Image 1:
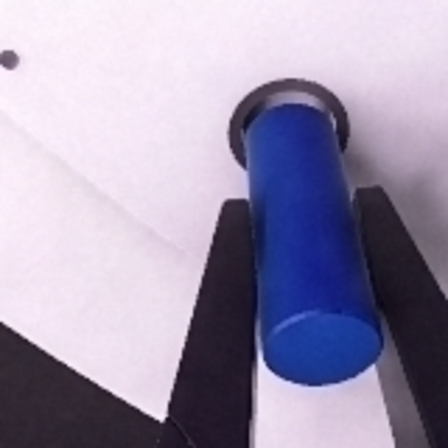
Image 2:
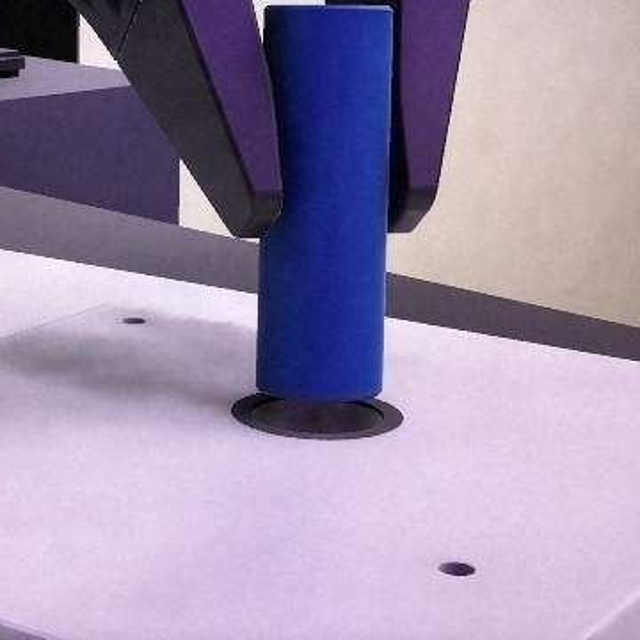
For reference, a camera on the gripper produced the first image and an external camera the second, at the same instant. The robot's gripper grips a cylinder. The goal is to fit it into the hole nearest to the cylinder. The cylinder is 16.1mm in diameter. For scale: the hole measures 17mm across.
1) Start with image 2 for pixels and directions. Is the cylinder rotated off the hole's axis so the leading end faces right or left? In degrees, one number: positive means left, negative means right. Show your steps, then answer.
Leading end at (318, 391)
30 mm back along its center line: (324, 157)
If it were straight, that would be at (326, 160)
The difference has a component of 2.6 px left
At about 8.02 px/mm, that's 2.6 / 8.02 = 0.3 mm
Its tail end leans asin(0.3 / 30) = 1° that way, so its leading end points right
So: -1

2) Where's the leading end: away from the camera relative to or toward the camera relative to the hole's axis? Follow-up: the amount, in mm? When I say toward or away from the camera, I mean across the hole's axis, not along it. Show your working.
Image 2: leading end at (318, 391), hole at (316, 413)
Image 1: leading end at (290, 139), hole at (289, 133)
Let g be the gap along the axis, d the offset away from image 2's camera, and s the offset to the right in image 2
s ≈ 0.2 mm
In image 2 it looks 2.8 mm out along the axis: 0.96 g + 0.3 d = 2.8
In image 1 it looks 1.1 mm out along the axis: 0.5 g + 0.77 d - 0.39 s = 1.1
Solving: g = 3.1 mm, d = -0.5 mm
So: toward, 0.5 mm

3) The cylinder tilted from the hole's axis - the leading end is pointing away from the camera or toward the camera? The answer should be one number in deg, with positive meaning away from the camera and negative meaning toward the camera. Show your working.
If it were straight, the cylinder would be seen about 73° from end-on
It's seen about 80° from end-on
Its tail end leans 80 - 73 = 7° away from the camera, so its leading end points toward the camera
So: -7

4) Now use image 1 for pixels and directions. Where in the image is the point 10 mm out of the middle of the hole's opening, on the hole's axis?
(295, 161)

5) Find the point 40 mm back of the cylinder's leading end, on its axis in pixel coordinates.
(315, 303)

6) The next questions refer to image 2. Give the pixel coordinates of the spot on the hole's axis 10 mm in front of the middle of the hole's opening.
(319, 337)

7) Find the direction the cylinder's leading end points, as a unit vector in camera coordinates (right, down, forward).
[-0.01, 1.00, 0.09]

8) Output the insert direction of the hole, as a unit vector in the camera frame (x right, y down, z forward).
[-0.01, 0.98, 0.20]

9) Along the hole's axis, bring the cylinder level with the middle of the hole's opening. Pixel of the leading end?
(318, 414)

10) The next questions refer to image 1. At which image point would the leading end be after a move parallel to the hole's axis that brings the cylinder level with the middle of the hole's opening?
(288, 131)
